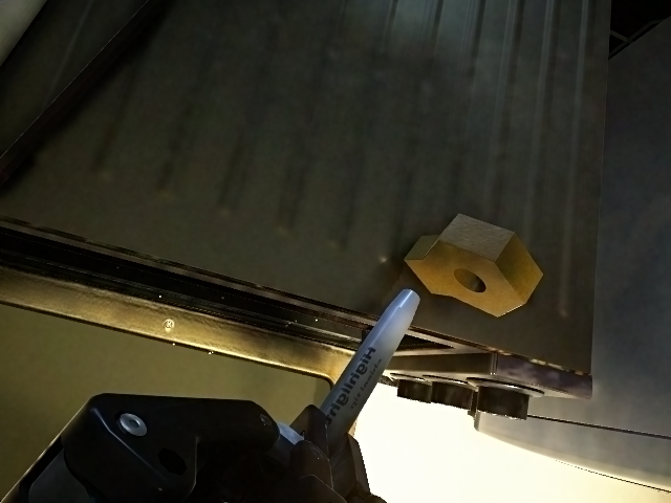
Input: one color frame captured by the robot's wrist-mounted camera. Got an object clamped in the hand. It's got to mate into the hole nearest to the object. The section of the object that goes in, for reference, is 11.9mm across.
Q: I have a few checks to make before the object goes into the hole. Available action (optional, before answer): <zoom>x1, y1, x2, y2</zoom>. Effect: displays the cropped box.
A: <zoom>320, 170, 530, 380</zoom>
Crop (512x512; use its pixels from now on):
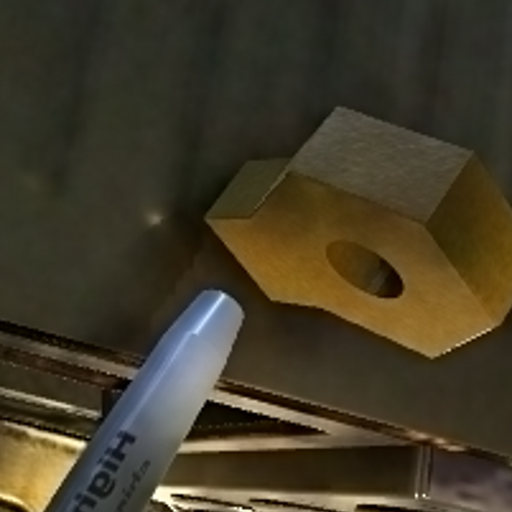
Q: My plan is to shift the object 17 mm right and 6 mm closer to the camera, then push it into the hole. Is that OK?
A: Not yet. Tilt the object's back end 4.0° left and 10.8° farther from the camera, pivoting on its leading end. Then make that move, and slide it straight in.
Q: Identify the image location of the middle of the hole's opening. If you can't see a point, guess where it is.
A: (363, 269)
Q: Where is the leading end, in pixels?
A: (222, 306)
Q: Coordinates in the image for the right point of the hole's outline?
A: (401, 295)
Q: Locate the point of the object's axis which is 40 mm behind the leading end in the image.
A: (117, 473)
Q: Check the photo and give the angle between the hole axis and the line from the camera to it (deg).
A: 62.7°
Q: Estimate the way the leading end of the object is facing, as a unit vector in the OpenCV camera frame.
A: [0.53, -0.66, 0.53]
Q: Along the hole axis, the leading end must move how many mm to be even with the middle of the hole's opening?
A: 20 mm
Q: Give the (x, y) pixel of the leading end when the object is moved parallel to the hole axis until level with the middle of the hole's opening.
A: (277, 229)
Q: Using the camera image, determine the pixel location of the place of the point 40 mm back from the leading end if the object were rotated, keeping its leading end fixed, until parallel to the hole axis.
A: (98, 475)
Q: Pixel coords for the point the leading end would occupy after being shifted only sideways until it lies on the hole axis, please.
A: (308, 351)
